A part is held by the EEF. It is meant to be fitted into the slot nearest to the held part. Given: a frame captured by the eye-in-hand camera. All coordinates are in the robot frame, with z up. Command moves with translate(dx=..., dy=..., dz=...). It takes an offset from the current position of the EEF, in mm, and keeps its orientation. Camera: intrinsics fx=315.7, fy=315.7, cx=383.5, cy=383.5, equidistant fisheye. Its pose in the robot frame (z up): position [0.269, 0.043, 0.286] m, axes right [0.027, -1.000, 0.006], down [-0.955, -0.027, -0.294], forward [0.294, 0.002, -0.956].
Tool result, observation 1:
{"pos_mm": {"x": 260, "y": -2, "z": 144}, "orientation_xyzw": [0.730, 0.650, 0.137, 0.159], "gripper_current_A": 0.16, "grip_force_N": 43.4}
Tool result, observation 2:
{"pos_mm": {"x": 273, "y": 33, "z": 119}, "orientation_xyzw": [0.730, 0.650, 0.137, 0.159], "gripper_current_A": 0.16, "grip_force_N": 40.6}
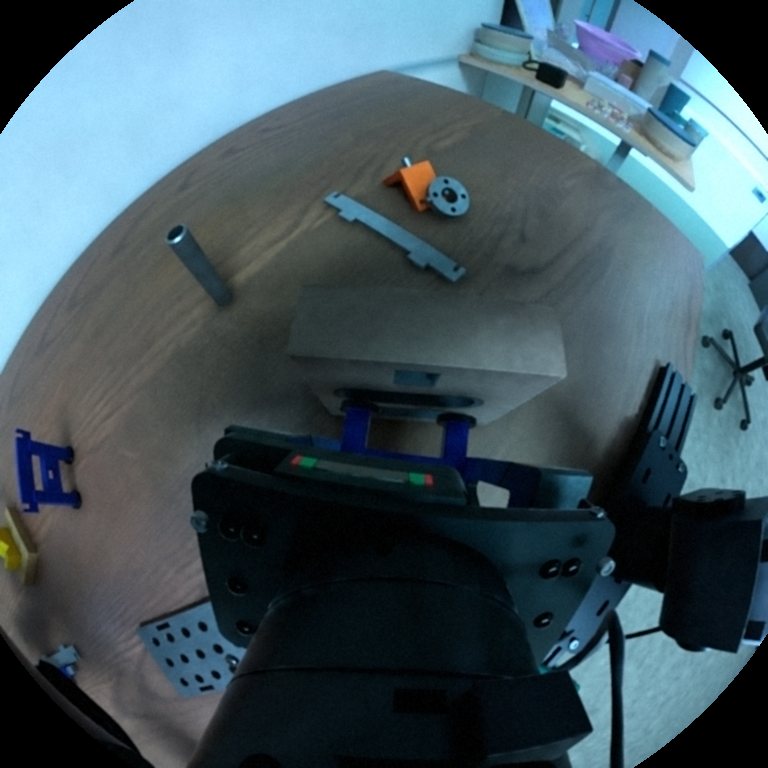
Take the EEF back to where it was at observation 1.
translate(dx=-13, dy=-35, dz=25)
